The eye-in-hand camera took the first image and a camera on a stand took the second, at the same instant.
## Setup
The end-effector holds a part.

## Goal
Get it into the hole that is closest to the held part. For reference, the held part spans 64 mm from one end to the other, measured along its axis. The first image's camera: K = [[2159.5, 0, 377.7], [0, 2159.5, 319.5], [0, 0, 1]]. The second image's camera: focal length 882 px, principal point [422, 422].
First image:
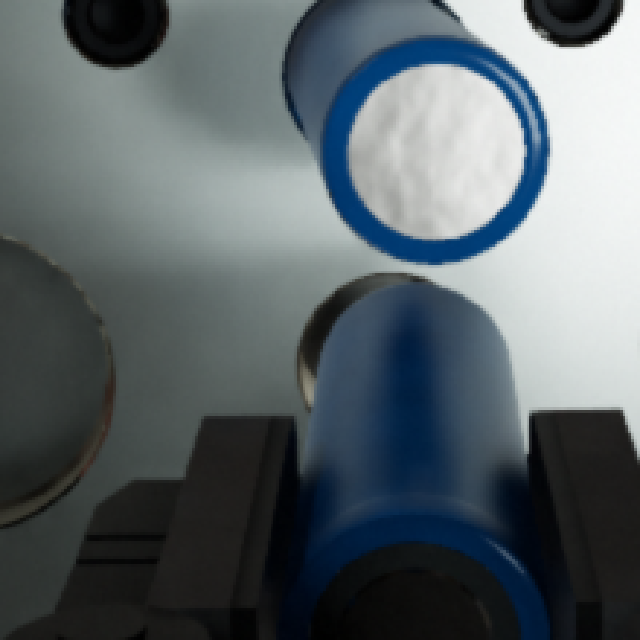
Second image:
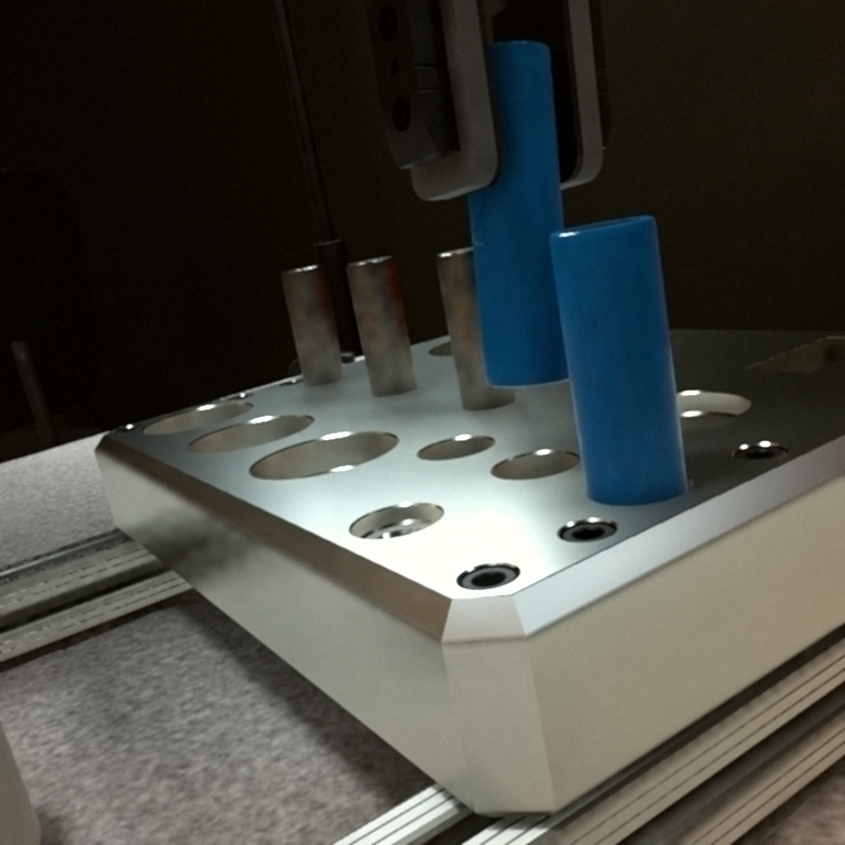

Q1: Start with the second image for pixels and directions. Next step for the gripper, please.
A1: Tilt the part's rear end 4.3° left and 4.9° towards the camera, pivoting on its leading end. Shift the part 0.19 cm left and 0.34 cm away from the camera. Then slide it straight in.
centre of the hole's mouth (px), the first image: [390, 364]
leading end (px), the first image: [415, 373]
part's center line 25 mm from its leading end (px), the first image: [415, 457]
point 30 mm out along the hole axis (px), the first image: [423, 447]
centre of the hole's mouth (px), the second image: [535, 464]
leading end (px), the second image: [530, 381]
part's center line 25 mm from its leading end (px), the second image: [519, 257]
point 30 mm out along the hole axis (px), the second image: [512, 326]
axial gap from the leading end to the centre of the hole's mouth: 1.89 cm
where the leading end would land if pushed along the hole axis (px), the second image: [544, 468]
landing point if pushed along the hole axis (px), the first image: [395, 327]
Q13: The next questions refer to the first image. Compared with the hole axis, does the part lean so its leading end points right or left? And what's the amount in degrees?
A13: 6.3° right
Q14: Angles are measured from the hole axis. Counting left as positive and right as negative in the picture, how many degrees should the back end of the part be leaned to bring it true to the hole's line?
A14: -6.3°
